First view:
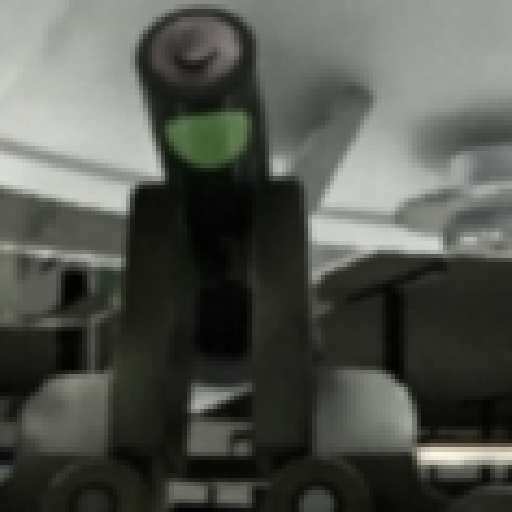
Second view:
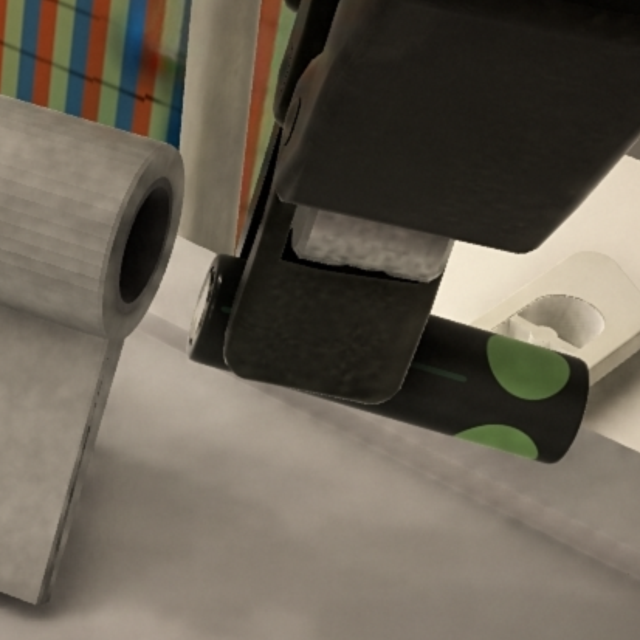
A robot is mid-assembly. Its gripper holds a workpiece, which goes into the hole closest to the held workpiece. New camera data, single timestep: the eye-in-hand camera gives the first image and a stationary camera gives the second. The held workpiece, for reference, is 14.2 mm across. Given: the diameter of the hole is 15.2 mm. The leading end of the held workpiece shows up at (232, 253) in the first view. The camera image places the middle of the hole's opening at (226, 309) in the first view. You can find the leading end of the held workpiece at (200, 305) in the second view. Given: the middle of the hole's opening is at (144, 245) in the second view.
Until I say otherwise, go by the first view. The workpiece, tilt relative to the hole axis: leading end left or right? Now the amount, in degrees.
Right, 17 deg

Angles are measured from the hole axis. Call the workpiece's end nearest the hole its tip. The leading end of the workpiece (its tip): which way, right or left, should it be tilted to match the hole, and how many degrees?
Left, 17°

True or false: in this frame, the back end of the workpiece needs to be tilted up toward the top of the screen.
False

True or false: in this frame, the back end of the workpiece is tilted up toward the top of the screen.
True

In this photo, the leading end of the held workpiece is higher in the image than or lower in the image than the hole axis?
Higher
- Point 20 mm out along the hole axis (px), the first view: (258, 281)
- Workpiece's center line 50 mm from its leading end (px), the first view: (194, 45)
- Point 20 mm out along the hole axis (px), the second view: (294, 291)
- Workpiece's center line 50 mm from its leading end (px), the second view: (573, 414)
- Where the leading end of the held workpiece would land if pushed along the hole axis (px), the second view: (144, 287)
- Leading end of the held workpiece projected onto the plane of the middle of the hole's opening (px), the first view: (221, 265)
